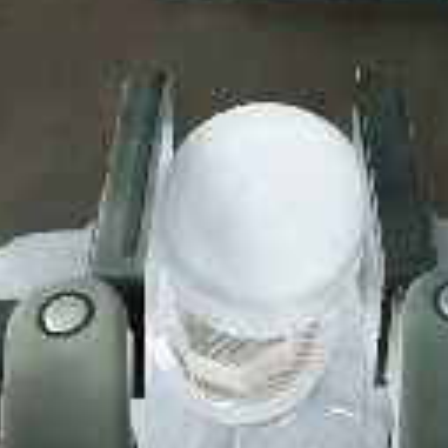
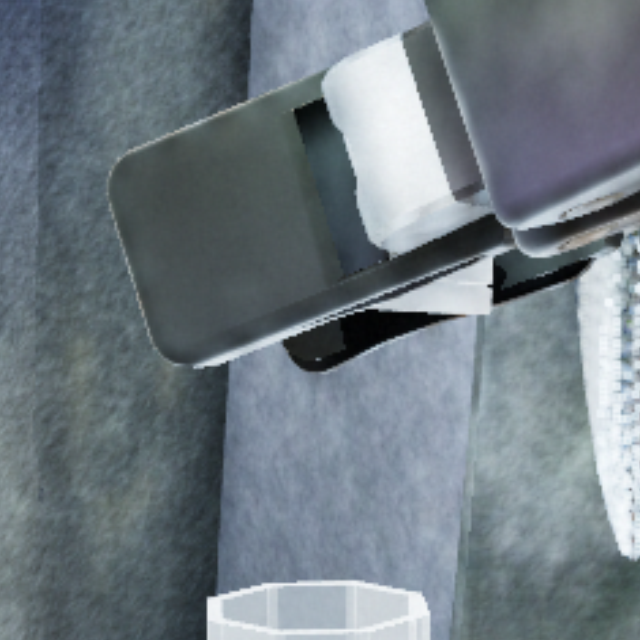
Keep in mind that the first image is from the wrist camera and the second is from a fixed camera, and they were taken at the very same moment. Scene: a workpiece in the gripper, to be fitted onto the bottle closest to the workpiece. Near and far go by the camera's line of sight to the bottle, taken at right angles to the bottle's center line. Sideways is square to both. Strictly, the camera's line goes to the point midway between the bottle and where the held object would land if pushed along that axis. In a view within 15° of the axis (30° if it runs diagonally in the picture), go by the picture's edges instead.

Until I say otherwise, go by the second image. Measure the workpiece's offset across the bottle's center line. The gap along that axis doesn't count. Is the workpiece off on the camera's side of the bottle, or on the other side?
the other side

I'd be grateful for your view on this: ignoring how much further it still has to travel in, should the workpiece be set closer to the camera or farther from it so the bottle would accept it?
closer

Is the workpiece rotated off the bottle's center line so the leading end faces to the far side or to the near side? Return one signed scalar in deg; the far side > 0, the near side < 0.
-7

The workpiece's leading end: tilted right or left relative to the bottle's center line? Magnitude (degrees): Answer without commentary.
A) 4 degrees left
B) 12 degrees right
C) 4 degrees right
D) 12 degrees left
A

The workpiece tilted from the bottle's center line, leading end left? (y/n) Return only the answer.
Yes
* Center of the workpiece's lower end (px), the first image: (263, 231)
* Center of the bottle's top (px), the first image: (235, 299)
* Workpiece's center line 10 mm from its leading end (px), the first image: (266, 204)
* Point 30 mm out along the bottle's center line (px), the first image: (209, 230)
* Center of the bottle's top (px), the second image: (316, 606)
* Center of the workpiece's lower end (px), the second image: (348, 306)
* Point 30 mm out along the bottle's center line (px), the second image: (316, 308)
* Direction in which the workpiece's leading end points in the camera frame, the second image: [-0.06, 1.00, -0.03]
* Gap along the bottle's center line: 29.3 mm
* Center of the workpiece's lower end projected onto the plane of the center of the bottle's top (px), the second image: (348, 590)
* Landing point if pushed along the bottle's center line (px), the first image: (282, 299)
